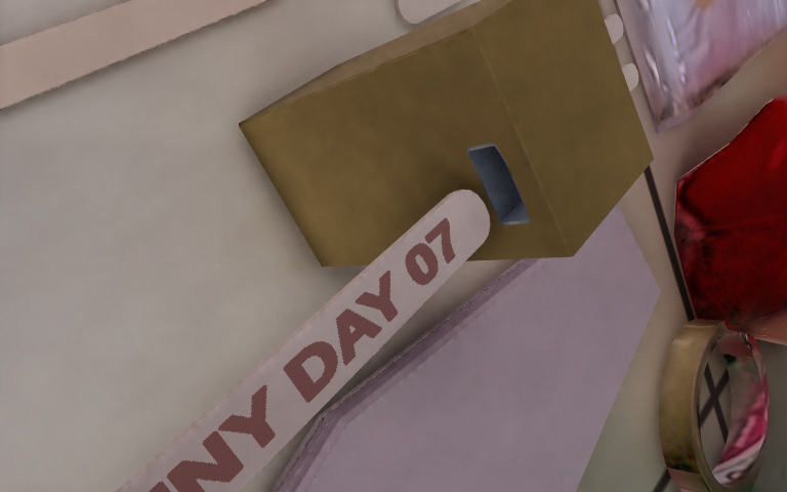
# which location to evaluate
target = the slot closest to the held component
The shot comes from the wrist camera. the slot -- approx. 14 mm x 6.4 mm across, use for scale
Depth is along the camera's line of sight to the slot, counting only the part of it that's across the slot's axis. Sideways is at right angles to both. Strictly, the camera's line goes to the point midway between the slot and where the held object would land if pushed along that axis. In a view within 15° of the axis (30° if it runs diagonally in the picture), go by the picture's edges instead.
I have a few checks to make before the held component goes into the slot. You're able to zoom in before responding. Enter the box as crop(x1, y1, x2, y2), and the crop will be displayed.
crop(360, 120, 600, 360)
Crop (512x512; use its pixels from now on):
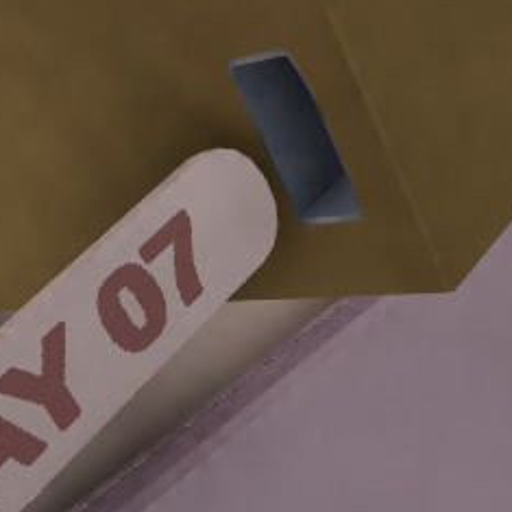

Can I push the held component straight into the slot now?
No. Roll the held component 6 degrees clockwise, as seen from its rear end. Shift the held component 3.6 mm toward the viewer. Then push it straight in.

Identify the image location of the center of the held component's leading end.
(257, 180)

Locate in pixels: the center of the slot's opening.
(296, 140)

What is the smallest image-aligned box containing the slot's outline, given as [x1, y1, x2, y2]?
[230, 53, 363, 219]

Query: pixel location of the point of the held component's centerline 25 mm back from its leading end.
(61, 368)

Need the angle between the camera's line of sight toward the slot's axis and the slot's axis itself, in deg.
46 degrees

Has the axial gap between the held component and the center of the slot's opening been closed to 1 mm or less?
No

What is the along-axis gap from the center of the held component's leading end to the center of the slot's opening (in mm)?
2.6 mm

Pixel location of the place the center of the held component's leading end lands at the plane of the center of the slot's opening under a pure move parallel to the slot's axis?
(274, 163)

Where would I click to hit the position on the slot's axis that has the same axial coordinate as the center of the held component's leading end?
(279, 156)
